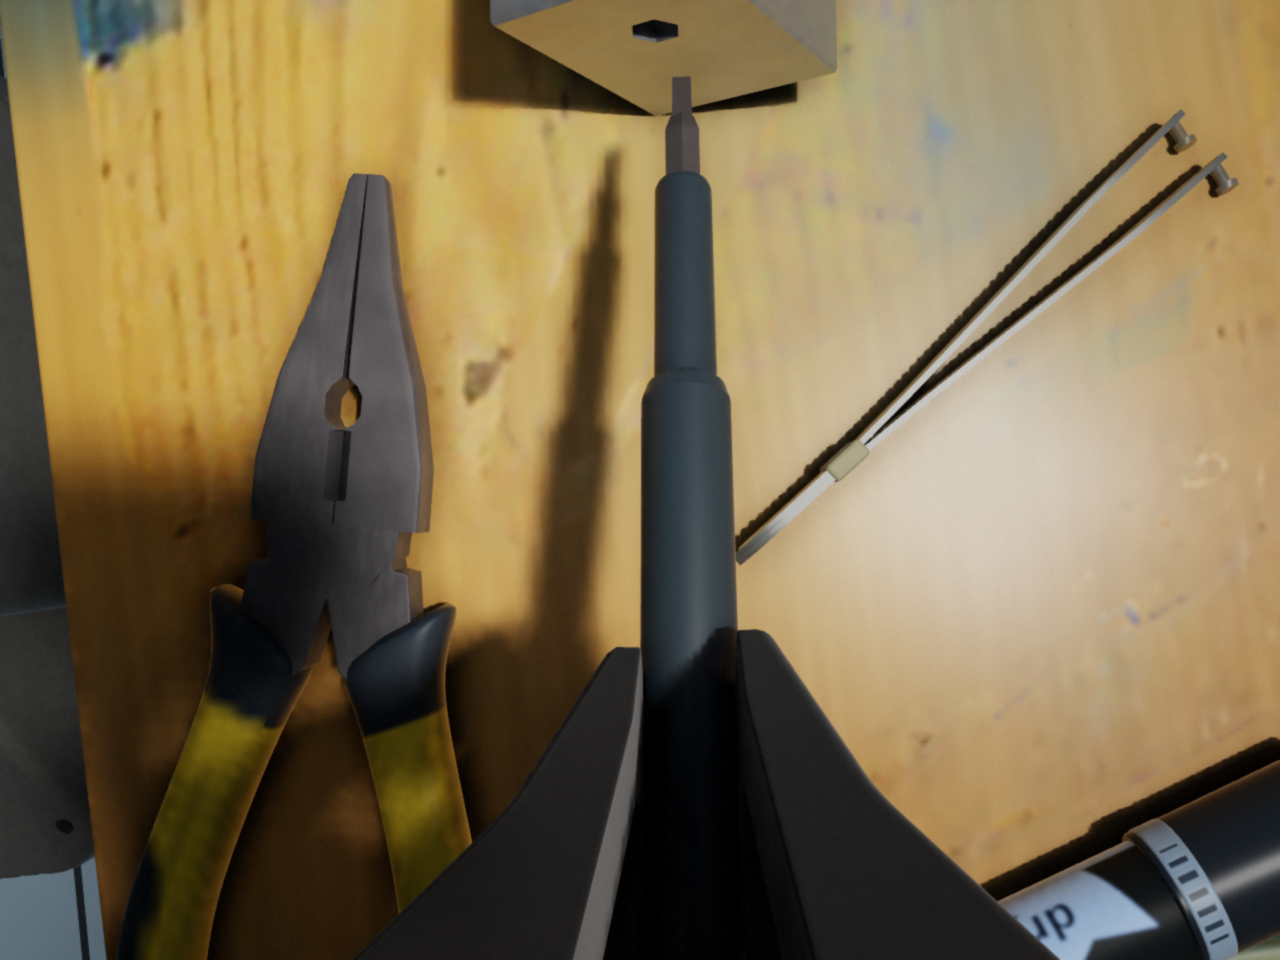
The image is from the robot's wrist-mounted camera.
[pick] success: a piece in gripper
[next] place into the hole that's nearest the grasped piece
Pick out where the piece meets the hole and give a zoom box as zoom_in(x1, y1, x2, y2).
zoom_in(370, 0, 810, 440)
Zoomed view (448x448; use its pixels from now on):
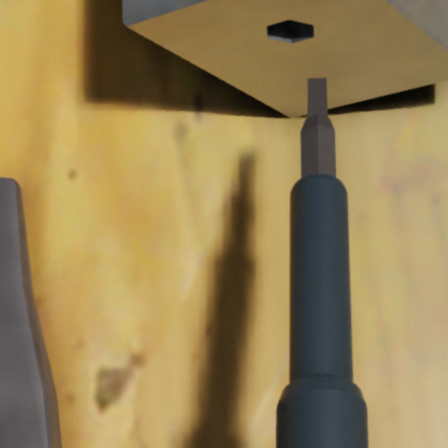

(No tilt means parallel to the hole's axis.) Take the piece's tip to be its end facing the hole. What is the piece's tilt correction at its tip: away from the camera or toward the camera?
The tip needs 21° toward the camera.

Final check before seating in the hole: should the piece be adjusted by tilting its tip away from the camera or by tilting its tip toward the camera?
It should be adjusted by tilting its tip 21° toward the camera.

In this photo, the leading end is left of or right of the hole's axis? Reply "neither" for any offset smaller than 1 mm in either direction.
Right

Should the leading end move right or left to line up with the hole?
Left

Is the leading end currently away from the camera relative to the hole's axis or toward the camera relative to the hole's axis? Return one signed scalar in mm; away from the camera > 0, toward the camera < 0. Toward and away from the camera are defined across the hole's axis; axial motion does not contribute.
-2.8

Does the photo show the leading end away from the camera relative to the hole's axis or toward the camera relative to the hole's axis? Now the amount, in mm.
Toward, 2.8 mm

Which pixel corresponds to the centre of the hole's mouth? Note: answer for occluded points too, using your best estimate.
(290, 31)

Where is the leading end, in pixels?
(317, 79)

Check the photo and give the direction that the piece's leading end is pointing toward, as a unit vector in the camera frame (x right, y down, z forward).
[0.00, -0.92, 0.38]
